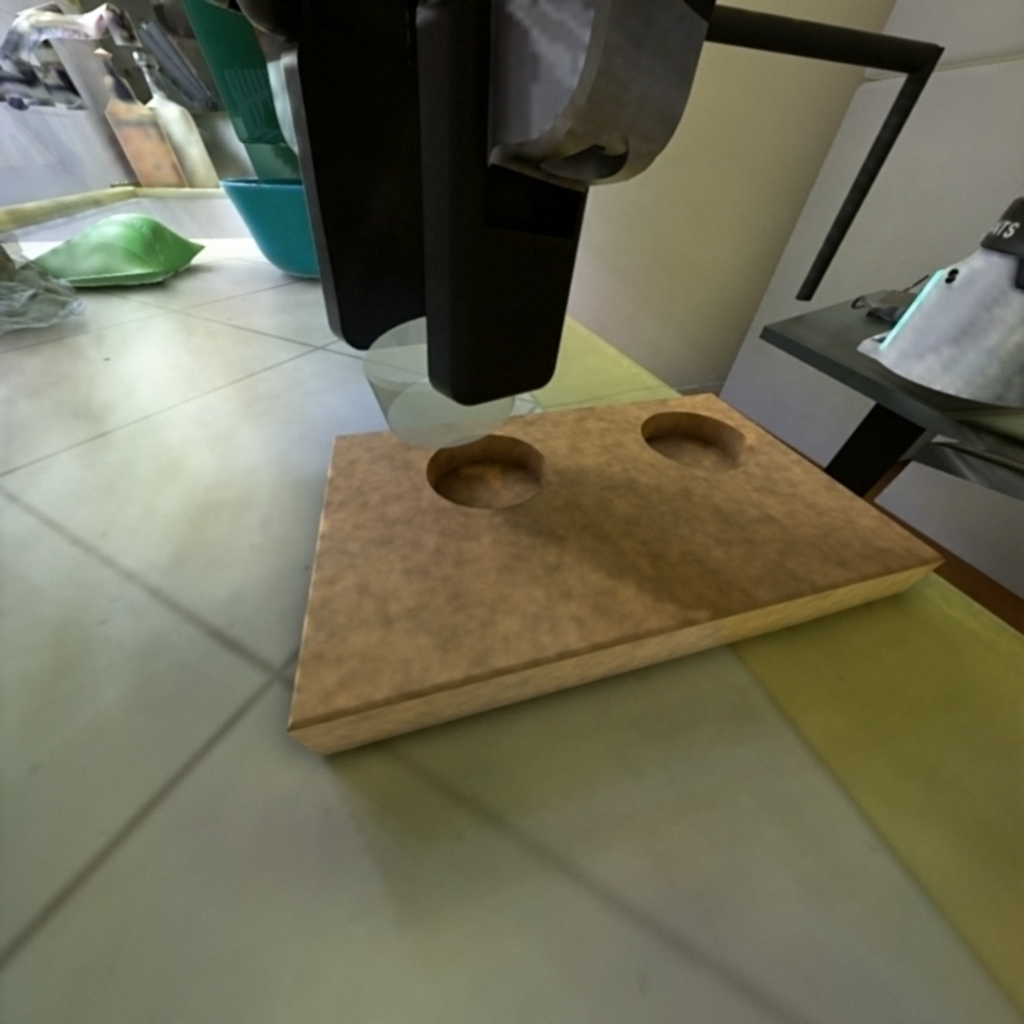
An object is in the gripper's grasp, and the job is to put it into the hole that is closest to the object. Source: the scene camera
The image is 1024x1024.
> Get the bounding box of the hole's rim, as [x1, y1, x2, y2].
[426, 434, 548, 508]
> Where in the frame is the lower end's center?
[451, 405]
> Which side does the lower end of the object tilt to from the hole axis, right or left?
right
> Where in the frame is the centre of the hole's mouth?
[487, 467]
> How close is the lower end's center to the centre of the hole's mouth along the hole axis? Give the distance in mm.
13 mm
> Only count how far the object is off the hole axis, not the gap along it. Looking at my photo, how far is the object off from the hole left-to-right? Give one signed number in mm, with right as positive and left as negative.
-7 mm
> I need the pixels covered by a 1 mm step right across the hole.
4.4
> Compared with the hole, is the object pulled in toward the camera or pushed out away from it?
Pushed out
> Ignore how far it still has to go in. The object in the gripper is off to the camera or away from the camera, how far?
Away from the camera, 5 mm.
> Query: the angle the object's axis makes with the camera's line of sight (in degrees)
57.1°
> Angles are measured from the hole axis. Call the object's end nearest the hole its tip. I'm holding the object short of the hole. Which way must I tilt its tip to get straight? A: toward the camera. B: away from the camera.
A
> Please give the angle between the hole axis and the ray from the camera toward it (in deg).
53.0°
